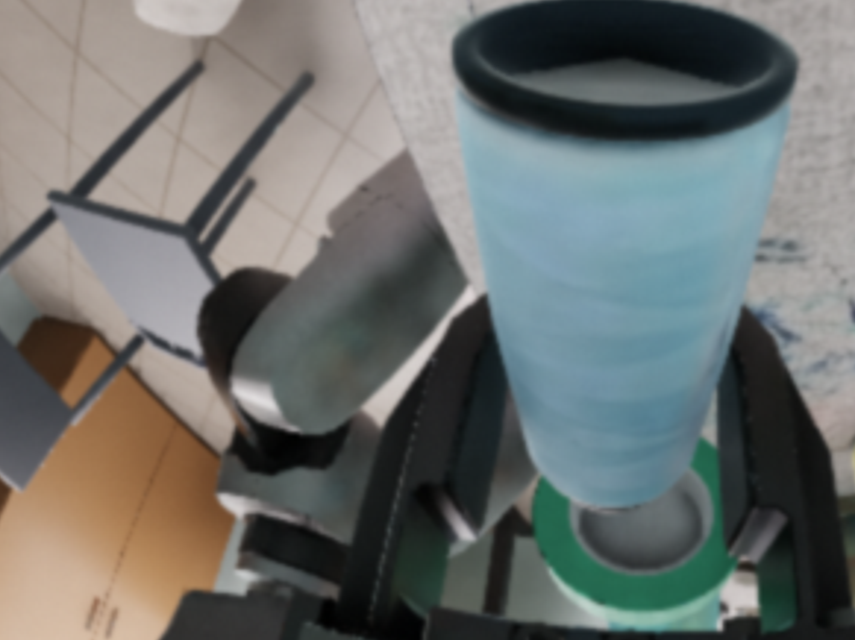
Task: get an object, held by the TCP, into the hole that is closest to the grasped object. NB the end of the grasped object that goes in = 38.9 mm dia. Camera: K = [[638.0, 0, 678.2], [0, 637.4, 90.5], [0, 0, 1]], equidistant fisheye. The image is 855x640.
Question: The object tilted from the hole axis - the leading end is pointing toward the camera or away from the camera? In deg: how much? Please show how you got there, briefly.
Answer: If it were straight, the object would be seen about 24° from end-on
It's seen about 33° from end-on
Its rear end leans 33 - 24 = 9° away from the camera, so its leading end points toward the camera
=> Toward, 9°

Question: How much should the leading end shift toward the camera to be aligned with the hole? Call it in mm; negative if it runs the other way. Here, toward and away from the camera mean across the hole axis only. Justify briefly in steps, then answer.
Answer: Leading end at [610, 466], hole at [641, 510]
Gap along the axis ≈ 42.3 mm
Pushed straight in, it lands at [615, 520]
Its miss has a component of 9.8 px toward the camera
Scale that way ≈ 2.95 px/mm
Offset = 9.8 / 2.95 = 3.3 mm
=> -3.3

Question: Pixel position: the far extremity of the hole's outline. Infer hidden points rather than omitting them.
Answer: [639, 454]

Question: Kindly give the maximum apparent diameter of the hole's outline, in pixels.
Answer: 133 px

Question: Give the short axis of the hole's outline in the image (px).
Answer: 116 px

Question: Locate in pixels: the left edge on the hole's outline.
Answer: [574, 510]

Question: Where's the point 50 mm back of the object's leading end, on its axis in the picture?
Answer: [613, 326]

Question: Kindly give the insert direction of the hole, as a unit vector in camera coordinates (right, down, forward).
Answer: [-0.05, 0.85, 0.53]

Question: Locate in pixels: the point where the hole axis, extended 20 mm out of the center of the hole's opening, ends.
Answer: [641, 486]

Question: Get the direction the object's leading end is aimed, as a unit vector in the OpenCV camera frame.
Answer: [-0.08, 0.92, 0.39]

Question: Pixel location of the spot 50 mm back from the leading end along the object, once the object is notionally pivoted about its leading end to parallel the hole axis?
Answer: [603, 357]

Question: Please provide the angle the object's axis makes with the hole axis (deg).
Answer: 9°
